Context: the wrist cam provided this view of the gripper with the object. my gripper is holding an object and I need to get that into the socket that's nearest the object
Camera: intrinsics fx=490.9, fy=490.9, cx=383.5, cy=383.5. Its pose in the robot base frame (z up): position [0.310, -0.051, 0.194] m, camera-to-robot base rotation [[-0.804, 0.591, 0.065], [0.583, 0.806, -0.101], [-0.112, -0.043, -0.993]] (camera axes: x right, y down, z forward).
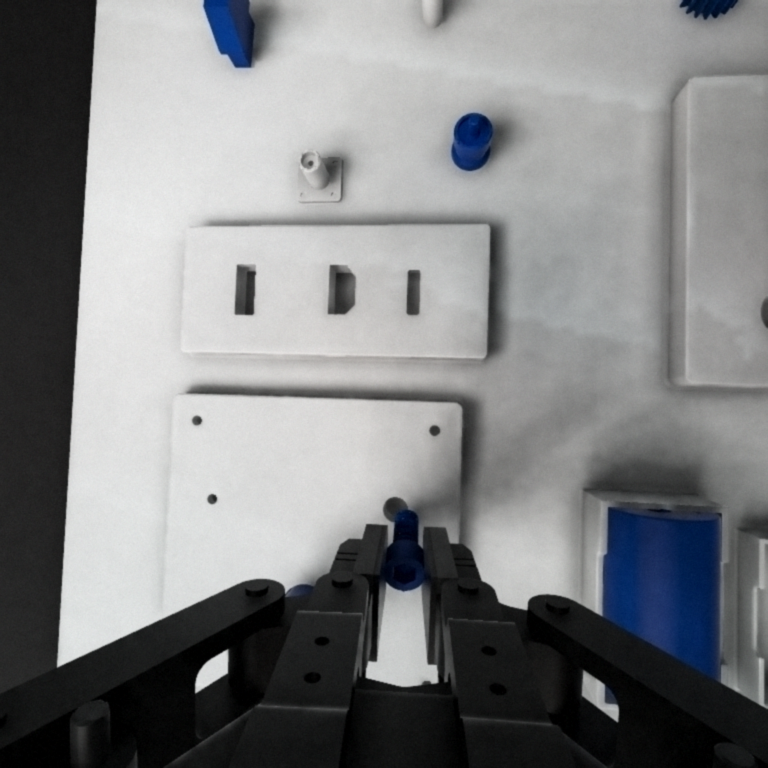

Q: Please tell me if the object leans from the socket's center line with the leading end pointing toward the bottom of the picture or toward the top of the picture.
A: Up

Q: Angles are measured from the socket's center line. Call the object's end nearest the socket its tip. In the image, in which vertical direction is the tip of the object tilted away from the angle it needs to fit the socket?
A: Up

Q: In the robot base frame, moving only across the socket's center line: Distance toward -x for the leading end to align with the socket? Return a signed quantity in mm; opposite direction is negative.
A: -2.4

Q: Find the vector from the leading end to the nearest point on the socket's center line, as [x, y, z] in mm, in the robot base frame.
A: [2.4, -4.1, 0.0]

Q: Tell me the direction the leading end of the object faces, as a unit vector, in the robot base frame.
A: [-0.19, -0.31, -0.93]

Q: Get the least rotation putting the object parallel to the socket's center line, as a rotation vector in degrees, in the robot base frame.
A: [18, -11, 0]

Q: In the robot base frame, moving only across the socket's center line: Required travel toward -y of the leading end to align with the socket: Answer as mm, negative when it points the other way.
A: +4.1

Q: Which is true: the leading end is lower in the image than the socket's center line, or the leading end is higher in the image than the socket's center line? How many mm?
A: 1.9 mm lower

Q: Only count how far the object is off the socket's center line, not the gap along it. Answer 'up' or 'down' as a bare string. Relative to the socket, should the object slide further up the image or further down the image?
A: up
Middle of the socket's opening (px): (395, 509)
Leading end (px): (406, 518)
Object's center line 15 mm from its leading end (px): (405, 546)
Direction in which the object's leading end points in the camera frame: [0.07, -0.32, 0.94]

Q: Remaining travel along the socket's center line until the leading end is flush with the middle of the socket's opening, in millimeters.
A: Hard to tell when looking along the axis: roughly 0 to 8 mm. A look from the side would settle it.
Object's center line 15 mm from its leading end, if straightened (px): (403, 529)
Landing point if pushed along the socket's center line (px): (407, 515)
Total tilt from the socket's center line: 21°
